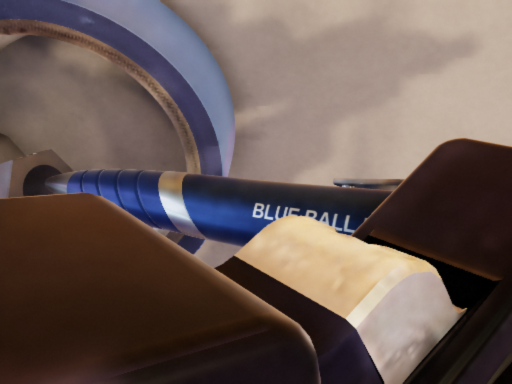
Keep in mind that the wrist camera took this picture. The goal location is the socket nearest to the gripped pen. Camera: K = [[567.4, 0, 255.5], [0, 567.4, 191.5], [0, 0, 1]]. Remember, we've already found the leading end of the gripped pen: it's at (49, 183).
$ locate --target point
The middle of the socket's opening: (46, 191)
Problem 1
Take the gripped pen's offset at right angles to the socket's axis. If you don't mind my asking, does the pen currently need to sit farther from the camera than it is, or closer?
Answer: closer
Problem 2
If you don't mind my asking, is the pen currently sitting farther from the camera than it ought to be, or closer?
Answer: farther
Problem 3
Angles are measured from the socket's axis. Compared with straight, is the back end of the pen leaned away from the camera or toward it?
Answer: Toward the camera
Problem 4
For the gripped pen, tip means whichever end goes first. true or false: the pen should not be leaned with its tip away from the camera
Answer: true
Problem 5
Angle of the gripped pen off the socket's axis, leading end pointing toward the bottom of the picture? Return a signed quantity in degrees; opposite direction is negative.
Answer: -13
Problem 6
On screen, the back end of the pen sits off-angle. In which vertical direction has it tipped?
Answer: Down
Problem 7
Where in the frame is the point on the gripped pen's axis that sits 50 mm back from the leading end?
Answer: (193, 205)
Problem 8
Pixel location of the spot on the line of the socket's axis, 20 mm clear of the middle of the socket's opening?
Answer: (96, 177)
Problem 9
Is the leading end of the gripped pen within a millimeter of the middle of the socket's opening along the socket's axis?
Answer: Yes
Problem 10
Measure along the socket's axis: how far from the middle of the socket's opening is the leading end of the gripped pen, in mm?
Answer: 0.8 mm
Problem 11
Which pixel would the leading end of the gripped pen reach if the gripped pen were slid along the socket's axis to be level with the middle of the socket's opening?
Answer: (48, 183)
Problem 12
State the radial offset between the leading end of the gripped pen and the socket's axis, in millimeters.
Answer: 2.0 mm
